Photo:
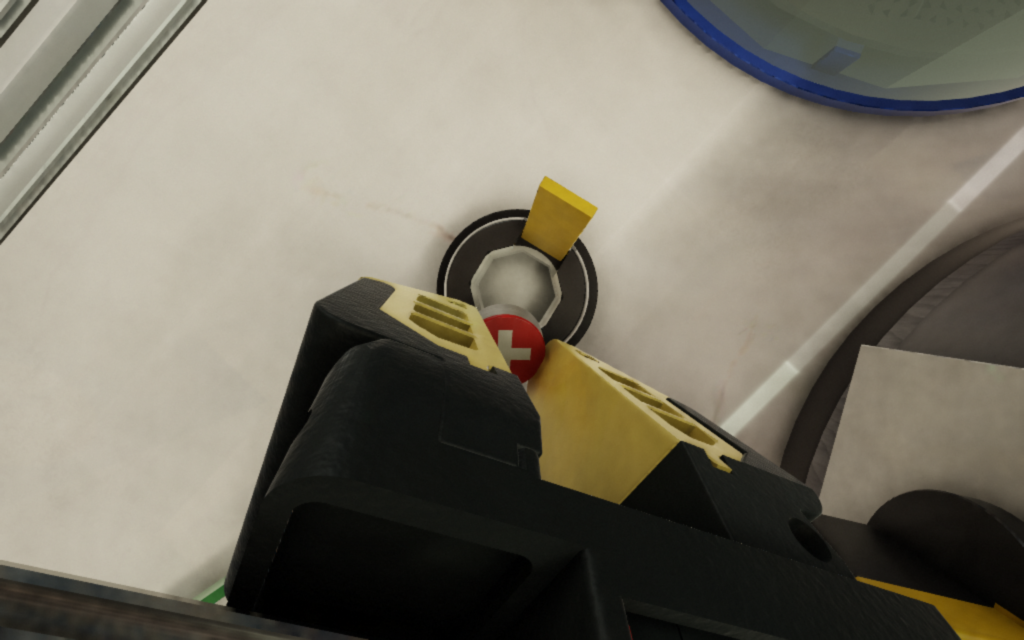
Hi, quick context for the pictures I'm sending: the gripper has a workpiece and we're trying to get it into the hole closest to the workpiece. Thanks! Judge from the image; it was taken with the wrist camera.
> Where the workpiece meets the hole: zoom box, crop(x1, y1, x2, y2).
crop(380, 150, 710, 480)
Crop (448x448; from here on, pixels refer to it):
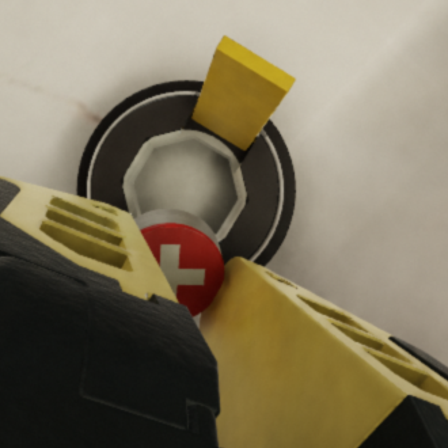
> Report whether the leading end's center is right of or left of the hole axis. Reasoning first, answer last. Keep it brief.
Leading end at [166, 256], hole at [180, 198]
Gap along the axis ≈ 8.3 mm
Pushed straight in, it lands at [168, 253]
Its miss has a component of 11.7 px left
Scale that way ≈ 4.58 px/mm
Offset = 11.7 / 4.58 = 2.6 mm
=> Left
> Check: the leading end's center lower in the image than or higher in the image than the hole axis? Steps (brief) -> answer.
Leading end at [166, 256], hole at [180, 198]
Gap along the axis ≈ 8.3 mm
Pushed straight in, it lands at [168, 253]
Its miss has a component of 55.1 px down in the image
Scale that way ≈ 4.58 px/mm
Offset = 55.1 / 4.58 = 12.0 mm
=> Lower
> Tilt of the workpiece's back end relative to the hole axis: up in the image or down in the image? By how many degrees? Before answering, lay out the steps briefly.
Leading end at [166, 256]
10 mm back along its center line: [169, 281]
If it were straight, that would be at [163, 262]
The difference has a component of 20.3 px down in the image
At about 5.24 px/mm, that's 20.3 / 5.24 = 3.9 mm
Its back end leans asin(3.9 / 10) = 23° that way, so its leading end points up in the image
=> Down, 23°
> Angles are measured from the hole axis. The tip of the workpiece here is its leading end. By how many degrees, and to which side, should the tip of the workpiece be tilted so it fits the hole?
5° to the right
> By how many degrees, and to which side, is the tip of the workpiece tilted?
5° to the left
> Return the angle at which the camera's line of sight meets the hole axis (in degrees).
2°
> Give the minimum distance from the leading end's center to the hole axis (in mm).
12.3 mm
